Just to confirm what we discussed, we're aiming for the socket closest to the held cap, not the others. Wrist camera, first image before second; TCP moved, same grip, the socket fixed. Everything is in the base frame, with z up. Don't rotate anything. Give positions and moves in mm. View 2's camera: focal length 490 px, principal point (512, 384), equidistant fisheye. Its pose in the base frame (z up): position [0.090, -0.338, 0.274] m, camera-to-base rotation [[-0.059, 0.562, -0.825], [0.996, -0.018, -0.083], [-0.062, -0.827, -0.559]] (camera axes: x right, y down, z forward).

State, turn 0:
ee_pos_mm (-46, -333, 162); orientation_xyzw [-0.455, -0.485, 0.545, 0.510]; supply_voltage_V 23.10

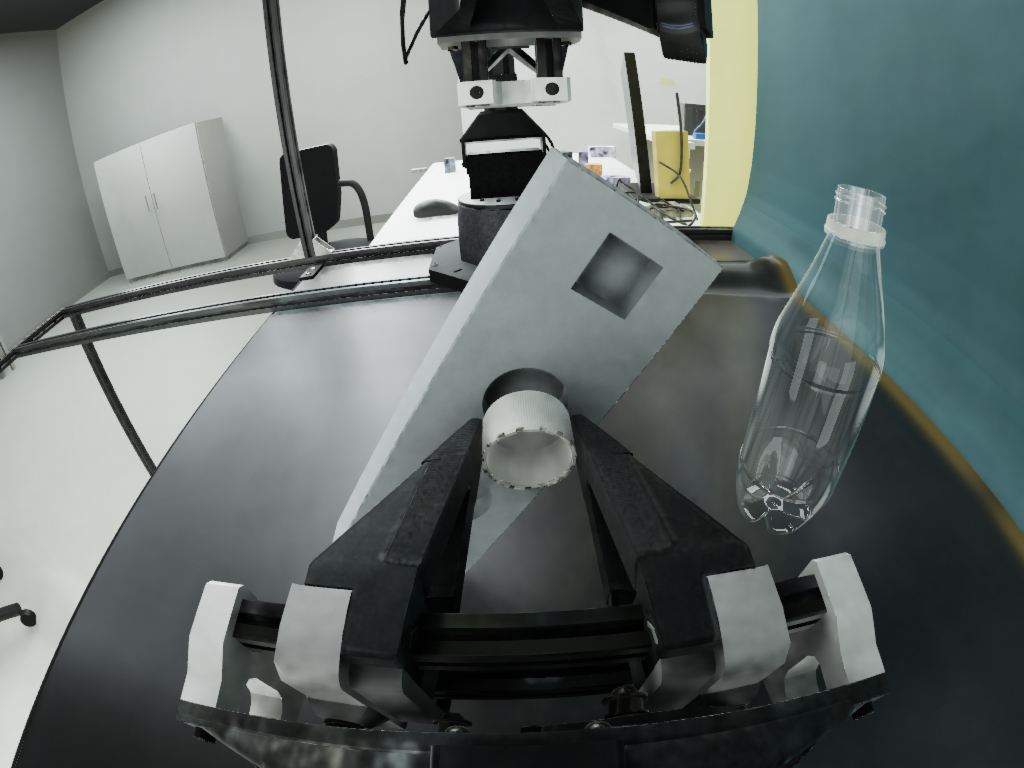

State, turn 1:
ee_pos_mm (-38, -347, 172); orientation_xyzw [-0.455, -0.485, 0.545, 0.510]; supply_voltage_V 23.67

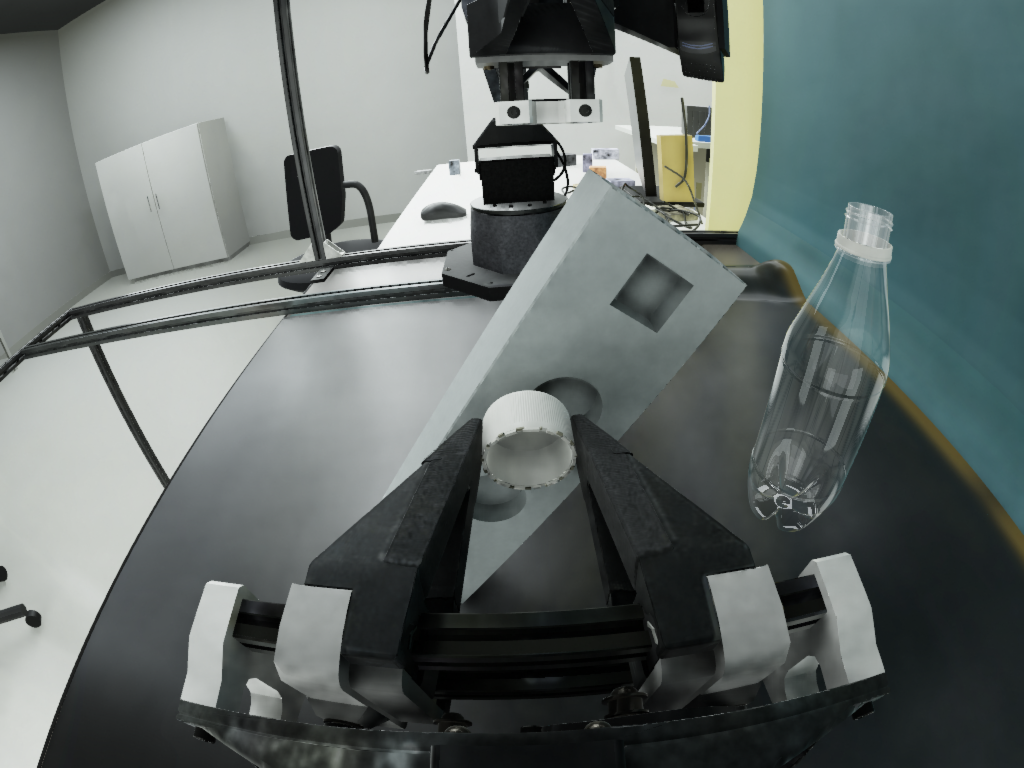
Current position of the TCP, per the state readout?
(-38, -347, 172)

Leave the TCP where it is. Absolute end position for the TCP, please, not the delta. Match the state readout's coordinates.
(-38, -347, 172)
